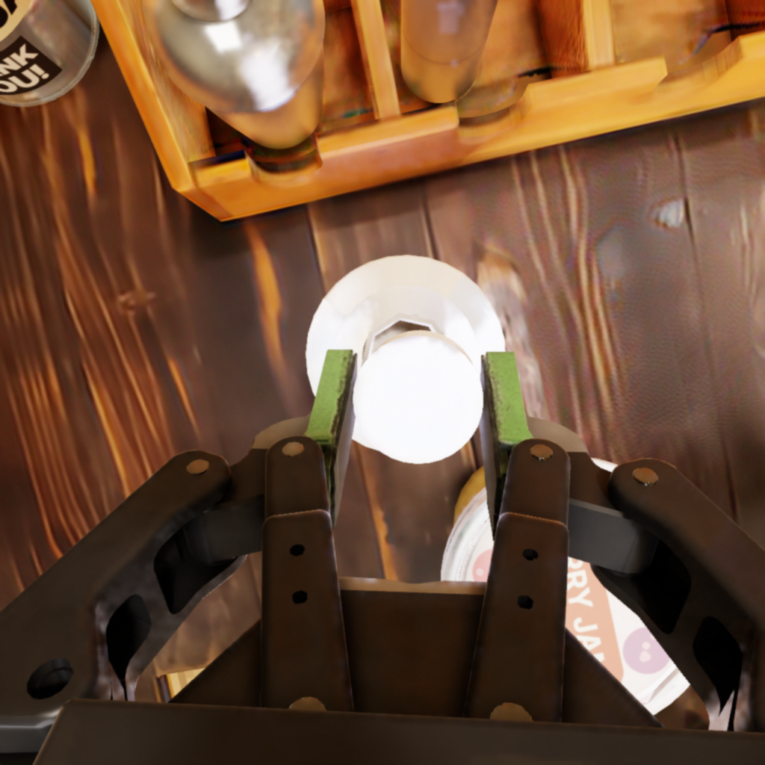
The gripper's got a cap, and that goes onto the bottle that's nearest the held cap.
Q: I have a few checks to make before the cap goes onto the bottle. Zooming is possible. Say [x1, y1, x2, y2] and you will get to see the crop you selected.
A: [270, 230, 550, 510]
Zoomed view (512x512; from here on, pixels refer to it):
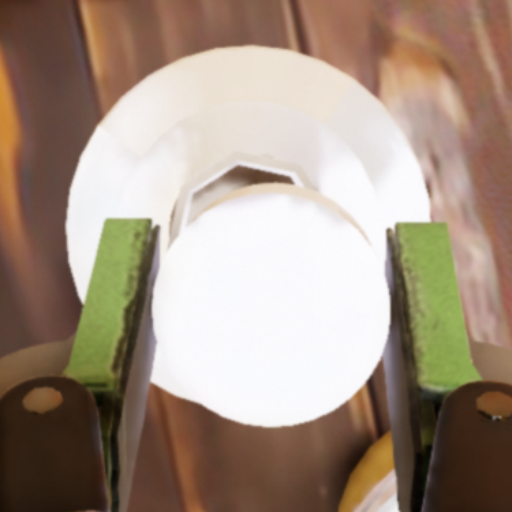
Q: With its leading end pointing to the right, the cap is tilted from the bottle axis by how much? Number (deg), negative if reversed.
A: 3
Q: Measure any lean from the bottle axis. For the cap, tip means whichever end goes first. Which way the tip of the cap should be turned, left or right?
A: It should be turned to the left.
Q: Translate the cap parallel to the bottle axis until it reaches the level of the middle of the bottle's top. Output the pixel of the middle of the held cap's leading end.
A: [272, 286]
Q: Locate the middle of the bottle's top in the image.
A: [250, 236]
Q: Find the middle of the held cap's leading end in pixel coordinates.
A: [273, 289]
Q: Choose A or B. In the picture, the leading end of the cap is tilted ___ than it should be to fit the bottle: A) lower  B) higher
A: B
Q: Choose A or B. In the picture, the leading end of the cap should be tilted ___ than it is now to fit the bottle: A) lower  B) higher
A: A
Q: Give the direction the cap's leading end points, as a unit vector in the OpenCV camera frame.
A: [0.09, -0.16, 0.98]
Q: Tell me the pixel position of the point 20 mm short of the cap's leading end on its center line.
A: [269, 314]
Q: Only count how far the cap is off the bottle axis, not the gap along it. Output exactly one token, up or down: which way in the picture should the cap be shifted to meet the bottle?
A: up
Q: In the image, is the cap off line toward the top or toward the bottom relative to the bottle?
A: Toward the bottom
